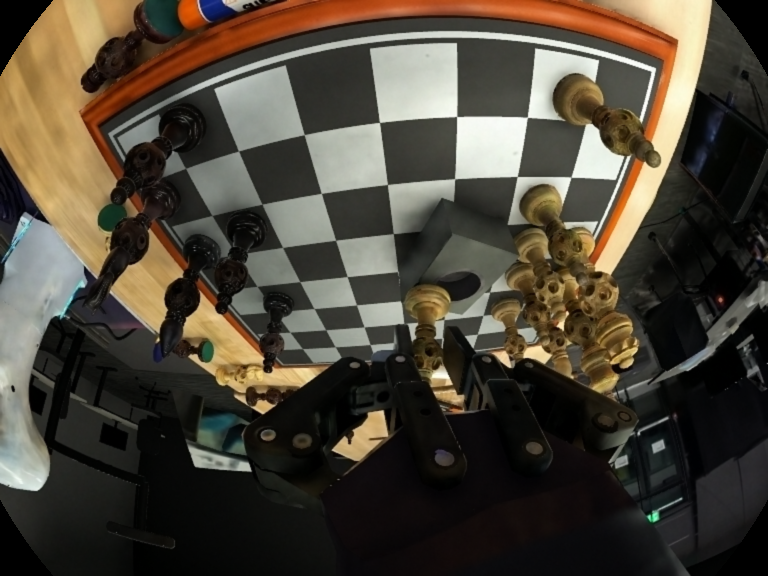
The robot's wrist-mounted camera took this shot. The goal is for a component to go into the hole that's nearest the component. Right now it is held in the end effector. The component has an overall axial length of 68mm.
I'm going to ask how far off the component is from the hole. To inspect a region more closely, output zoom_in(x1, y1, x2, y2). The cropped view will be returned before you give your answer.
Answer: zoom_in(330, 230, 500, 400)
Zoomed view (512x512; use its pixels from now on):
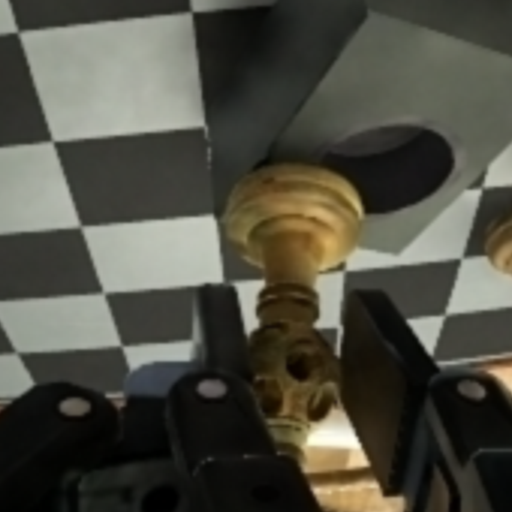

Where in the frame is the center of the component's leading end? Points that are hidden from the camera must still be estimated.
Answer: [295, 203]

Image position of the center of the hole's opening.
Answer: [383, 172]

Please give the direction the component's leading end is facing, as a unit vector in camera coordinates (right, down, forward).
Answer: [0.14, -0.77, 0.63]

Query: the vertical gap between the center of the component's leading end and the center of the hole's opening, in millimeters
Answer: 6.3

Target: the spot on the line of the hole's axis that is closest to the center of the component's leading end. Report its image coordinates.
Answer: [388, 196]

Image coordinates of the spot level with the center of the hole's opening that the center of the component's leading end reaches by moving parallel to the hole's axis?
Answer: [292, 179]

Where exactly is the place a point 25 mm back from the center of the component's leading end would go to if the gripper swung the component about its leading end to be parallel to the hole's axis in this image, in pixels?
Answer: [310, 307]

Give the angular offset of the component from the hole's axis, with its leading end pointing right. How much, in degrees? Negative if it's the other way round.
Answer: 9

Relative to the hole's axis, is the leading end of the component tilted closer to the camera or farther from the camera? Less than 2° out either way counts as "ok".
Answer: farther

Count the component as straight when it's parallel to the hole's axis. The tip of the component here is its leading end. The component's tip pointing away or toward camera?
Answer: away

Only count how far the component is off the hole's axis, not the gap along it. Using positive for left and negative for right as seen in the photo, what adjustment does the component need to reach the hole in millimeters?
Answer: -19.7 mm

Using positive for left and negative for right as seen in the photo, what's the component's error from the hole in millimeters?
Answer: +19.7 mm
